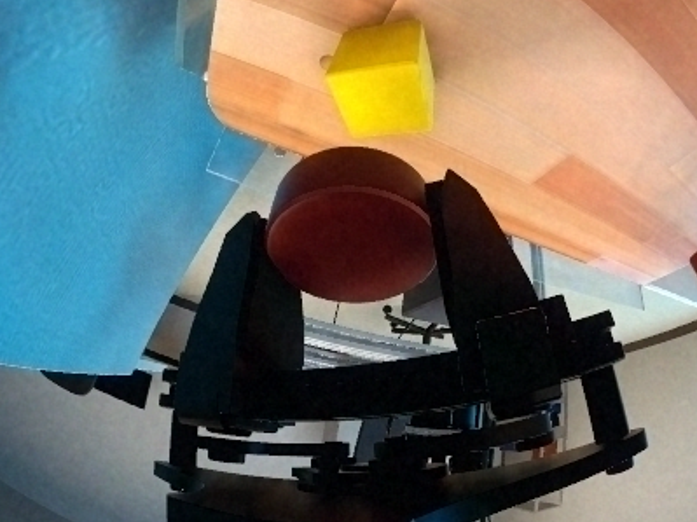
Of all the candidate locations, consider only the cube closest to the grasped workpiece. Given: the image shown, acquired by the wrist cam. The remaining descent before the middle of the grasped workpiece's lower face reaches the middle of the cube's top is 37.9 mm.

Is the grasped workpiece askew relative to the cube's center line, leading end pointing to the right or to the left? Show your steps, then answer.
Leading end at (353, 210)
10 mm back along its center line: (352, 237)
If it were straight, that would be at (347, 243)
The difference has a component of 4.3 px to the right
At about 4.01 px/mm, that's 4.3 / 4.01 = 1.1 mm
Its rear end leans asin(1.1 / 10) = 6° that way, so its leading end points to the left
So: left
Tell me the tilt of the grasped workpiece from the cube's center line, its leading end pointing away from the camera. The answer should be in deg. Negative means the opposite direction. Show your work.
If it were straight, the grasped workpiece would be seen about 59° from end-on
It's seen about 43° from end-on
Its rear end leans 59 - 43 = 16° nearer to the camera, so its leading end points further from the camera
So: 16
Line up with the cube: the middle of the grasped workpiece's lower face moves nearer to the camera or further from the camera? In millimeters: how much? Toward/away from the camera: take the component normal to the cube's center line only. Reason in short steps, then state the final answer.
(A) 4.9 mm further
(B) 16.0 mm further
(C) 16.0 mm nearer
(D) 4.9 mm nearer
Leading end at (353, 210), cube at (380, 104)
Gap along the axis ≈ 37.9 mm
Pushed straight on, it lands at (373, 114)
Its miss has a component of 11.0 px further from the camera
Scale that way ≈ 2.25 px/mm
Offset = 11.0 / 2.25 = 4.9 mm
So: D
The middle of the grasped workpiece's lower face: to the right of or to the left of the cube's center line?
left
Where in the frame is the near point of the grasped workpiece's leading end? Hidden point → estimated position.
(363, 143)
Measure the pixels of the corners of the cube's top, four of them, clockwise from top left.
(323, 75), (416, 61), (432, 132), (351, 139)
